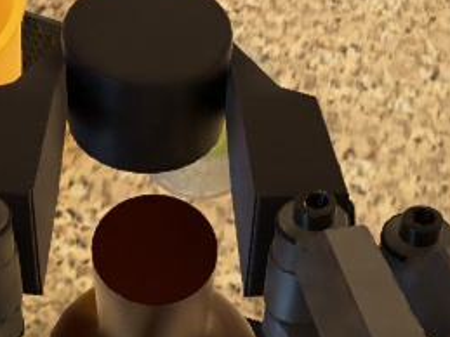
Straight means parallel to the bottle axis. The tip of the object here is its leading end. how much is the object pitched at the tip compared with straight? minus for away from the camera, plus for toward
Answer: +12.1°
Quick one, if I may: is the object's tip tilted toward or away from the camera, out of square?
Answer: Toward
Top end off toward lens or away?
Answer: away
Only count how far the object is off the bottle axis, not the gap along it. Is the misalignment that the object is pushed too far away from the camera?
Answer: Yes
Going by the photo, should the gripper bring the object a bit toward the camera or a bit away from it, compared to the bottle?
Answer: A bit toward the camera, 14.8 mm.
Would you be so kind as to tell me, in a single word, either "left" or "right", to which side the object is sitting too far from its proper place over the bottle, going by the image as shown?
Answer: left
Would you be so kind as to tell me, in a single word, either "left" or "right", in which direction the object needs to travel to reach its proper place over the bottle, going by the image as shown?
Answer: right
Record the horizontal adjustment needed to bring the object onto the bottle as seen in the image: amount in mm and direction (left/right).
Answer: 2.0 mm right
